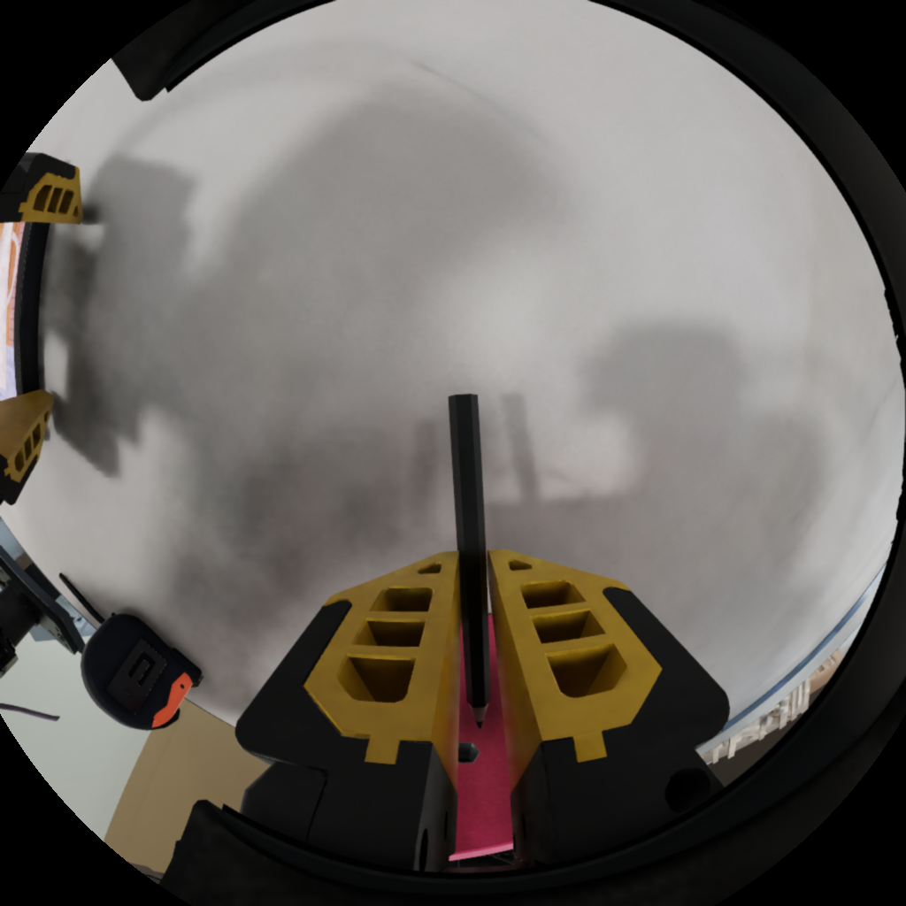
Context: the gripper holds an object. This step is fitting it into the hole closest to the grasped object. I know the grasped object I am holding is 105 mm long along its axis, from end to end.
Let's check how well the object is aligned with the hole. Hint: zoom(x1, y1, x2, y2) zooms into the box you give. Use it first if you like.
zoom(400, 650, 530, 780)
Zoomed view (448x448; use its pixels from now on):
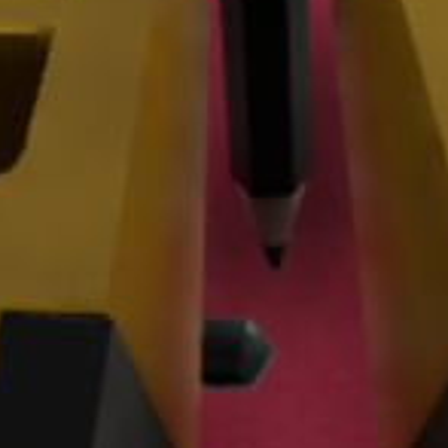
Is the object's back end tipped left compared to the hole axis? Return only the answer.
Yes
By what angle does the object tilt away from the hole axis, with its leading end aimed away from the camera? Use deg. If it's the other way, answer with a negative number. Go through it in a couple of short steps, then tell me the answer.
Leading end at (274, 265)
30 mm back along its center line: (265, 34)
If it were straight, that would be at (305, 117)
The difference has a component of 88.6 px away from the camera
At about 9.66 px/mm, that's 88.6 / 9.66 = 9.2 mm
Its back end leans asin(9.2 / 30) = 18° that way, so its leading end points towards the camera
Answer: -18
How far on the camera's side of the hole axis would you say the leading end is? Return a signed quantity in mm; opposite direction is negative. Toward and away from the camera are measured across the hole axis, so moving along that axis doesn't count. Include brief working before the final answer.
Leading end at (274, 265), hole at (227, 352)
Gap along the axis ≈ 8.7 mm
Pushed straight in, it lands at (267, 297)
Its miss has a component of 59.9 px away from the camera
Scale that way ≈ 8.42 px/mm
Offset = 59.9 / 8.42 = 7.1 mm
Answer: -7.1
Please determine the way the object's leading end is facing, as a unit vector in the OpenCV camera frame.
[0.06, 1.00, 0.05]
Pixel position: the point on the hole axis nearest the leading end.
(232, 322)
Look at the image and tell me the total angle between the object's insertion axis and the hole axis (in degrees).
20 deg
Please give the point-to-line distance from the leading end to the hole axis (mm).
7.7 mm
